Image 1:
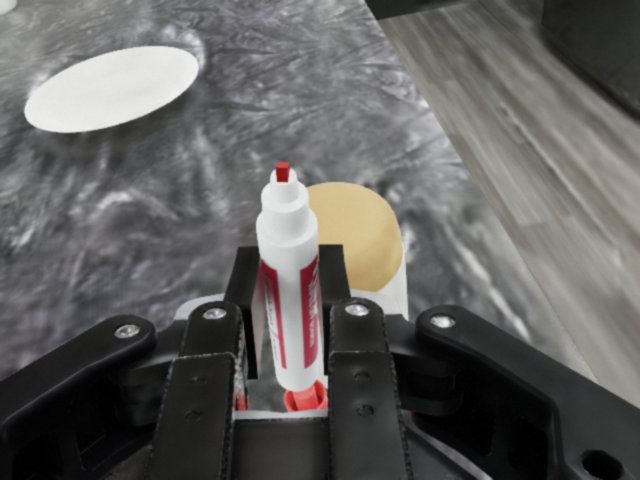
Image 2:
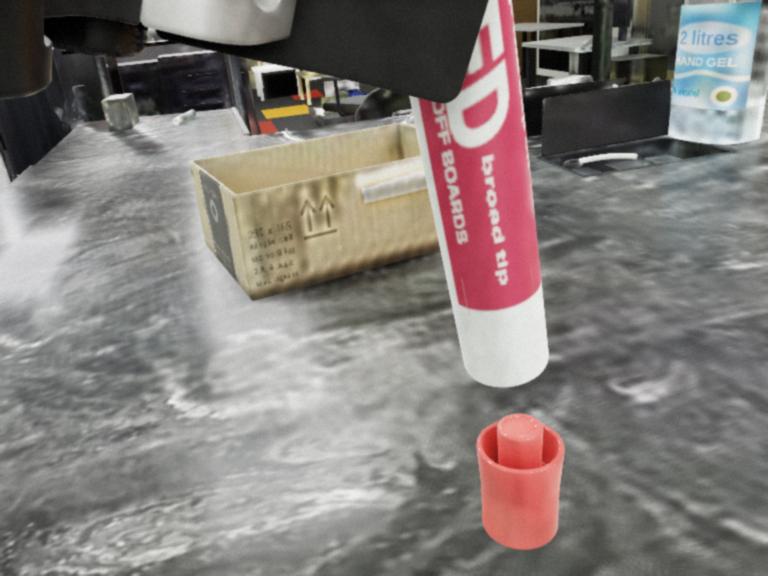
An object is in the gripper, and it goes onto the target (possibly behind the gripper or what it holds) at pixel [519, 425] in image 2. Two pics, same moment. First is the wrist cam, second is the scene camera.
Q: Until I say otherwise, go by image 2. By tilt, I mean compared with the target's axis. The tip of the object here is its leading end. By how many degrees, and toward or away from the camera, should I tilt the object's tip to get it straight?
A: 10.4 degrees, toward the camera.
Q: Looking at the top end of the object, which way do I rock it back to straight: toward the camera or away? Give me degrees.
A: Away from the camera, 10.4°
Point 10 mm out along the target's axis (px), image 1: (299, 376)
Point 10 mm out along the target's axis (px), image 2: (520, 386)
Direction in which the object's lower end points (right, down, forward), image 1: [0.00, 0.63, 0.78]
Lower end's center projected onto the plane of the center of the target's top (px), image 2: (506, 428)
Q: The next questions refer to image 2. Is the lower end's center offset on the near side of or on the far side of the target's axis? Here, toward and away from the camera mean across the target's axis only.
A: Near side
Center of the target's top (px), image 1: (303, 389)
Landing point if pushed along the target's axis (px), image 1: (303, 395)
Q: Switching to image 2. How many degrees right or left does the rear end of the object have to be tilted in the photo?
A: 6.1° right.
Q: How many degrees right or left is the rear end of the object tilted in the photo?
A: 6.1° left.
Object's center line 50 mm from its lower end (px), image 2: (470, 125)
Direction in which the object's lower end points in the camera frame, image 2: [0.22, 0.81, 0.54]
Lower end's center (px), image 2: (506, 360)
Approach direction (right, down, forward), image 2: [0.08, 0.91, 0.41]
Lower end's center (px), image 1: (297, 372)
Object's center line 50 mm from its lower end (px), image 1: (292, 305)
